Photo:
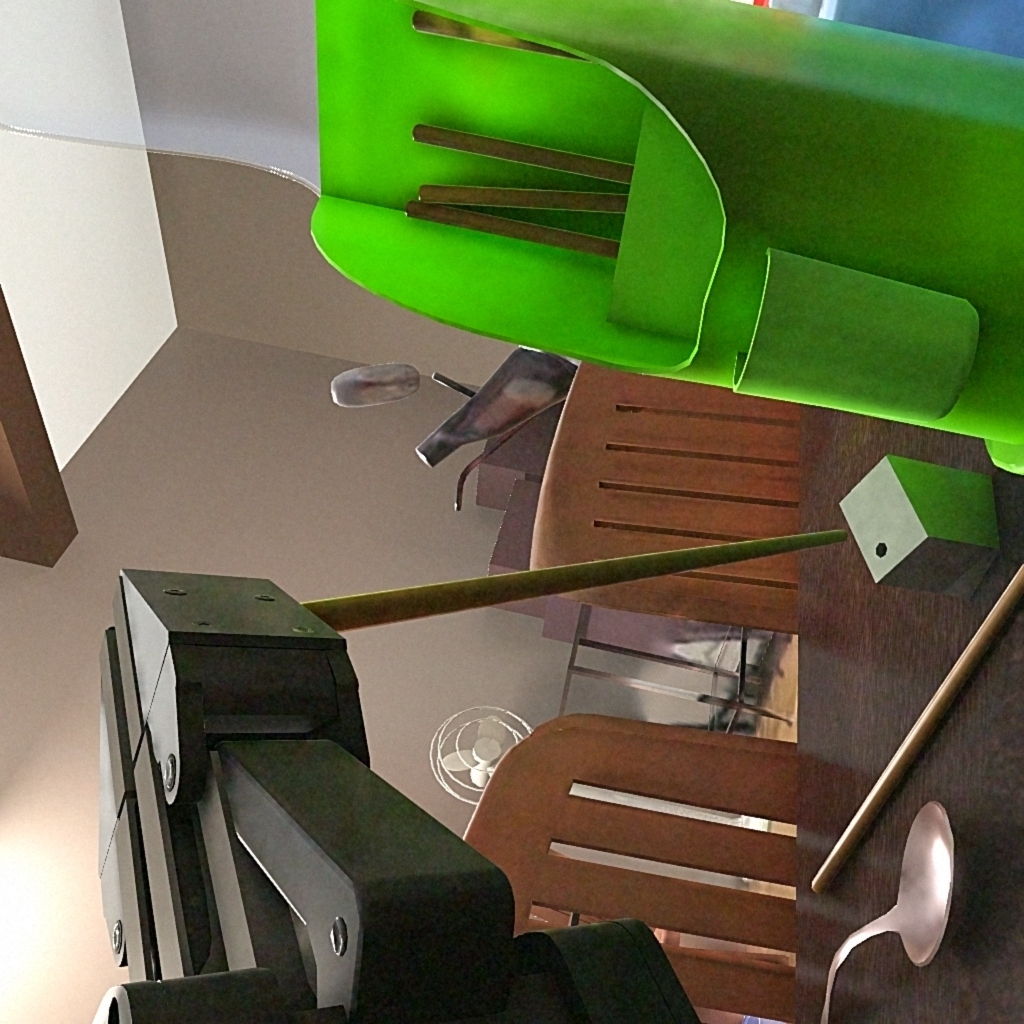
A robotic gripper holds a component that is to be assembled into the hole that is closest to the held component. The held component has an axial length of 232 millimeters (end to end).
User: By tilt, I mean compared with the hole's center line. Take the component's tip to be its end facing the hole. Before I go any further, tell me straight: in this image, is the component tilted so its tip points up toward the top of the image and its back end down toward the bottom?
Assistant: Yes
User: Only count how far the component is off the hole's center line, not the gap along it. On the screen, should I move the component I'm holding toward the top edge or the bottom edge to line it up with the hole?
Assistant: bottom
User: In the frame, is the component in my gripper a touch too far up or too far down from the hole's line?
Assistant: up
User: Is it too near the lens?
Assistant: Yes
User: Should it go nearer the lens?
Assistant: No
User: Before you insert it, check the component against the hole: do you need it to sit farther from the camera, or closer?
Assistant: Farther
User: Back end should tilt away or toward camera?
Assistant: away
